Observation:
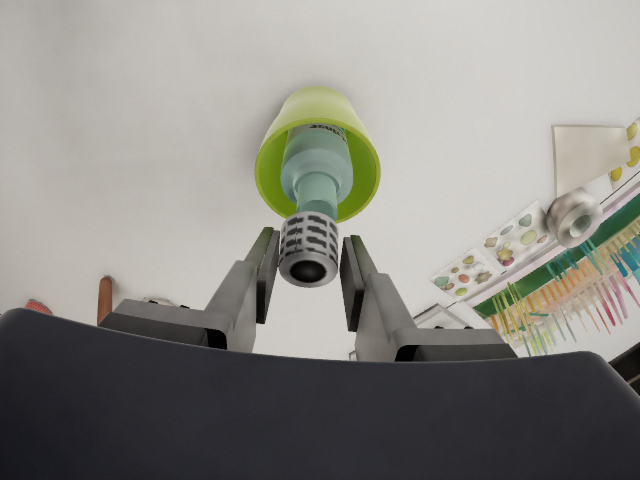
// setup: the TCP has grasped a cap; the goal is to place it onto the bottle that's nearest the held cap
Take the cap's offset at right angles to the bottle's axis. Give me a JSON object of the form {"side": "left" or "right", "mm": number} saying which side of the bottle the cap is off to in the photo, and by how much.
{"side": "left", "mm": 3.2}

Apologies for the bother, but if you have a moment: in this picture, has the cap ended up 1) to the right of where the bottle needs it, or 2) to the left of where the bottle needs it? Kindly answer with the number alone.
2

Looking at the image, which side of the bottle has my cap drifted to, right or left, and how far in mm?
Left, 3.2 mm

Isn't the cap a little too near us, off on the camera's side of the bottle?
No

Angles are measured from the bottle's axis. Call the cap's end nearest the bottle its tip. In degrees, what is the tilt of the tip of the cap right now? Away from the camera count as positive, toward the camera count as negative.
-5°

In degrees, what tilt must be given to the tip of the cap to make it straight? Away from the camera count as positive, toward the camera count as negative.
+5°

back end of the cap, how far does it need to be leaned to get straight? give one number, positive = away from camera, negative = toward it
-5°
